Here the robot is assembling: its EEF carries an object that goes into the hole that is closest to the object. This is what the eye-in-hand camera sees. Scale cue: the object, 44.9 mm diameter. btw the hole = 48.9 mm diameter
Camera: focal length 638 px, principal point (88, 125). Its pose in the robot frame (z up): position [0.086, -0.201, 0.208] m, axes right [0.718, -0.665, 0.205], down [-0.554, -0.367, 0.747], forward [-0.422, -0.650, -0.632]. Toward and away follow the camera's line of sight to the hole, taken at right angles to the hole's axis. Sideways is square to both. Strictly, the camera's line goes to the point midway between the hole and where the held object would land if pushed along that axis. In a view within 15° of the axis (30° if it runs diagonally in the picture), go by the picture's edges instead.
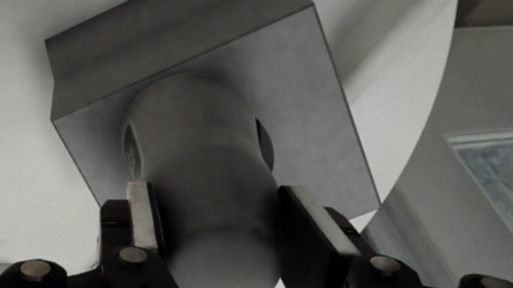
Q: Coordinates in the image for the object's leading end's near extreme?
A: (168, 76)

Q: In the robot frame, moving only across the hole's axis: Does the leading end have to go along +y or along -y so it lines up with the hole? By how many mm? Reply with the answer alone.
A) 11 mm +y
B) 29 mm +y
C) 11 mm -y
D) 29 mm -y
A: C

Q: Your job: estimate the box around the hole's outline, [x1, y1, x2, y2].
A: [131, 101, 273, 225]

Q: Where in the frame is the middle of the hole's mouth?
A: (202, 166)

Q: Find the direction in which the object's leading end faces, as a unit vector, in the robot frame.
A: [-0.11, -0.42, -0.90]

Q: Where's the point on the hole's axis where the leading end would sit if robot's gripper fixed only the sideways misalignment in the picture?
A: (202, 167)

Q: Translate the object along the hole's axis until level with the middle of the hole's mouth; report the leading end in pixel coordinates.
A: (187, 134)

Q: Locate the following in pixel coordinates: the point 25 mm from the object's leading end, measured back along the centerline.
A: (198, 174)

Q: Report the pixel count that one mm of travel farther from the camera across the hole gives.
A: 2.5

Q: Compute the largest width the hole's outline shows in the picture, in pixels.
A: 144

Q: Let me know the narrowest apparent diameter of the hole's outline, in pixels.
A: 122

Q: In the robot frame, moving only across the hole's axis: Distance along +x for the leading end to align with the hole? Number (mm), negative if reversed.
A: -4

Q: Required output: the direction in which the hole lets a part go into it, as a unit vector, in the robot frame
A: [-0.14, -0.42, -0.90]

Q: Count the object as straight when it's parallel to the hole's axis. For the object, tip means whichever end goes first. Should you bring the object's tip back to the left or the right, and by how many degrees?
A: The left, 2°

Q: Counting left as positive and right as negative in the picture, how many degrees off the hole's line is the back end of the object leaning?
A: 2°

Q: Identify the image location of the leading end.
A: (188, 135)

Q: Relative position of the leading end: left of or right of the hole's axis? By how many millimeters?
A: 1 mm left

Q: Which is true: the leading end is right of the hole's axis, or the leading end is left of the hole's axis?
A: Left

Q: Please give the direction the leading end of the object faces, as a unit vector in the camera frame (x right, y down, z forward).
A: [0.02, -0.45, 0.89]

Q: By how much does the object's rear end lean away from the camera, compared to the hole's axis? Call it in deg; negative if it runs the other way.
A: 1

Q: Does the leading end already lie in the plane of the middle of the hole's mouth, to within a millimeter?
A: Yes

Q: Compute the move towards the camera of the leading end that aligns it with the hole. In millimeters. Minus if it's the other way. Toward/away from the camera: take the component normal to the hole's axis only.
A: -13

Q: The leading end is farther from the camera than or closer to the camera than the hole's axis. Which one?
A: Closer
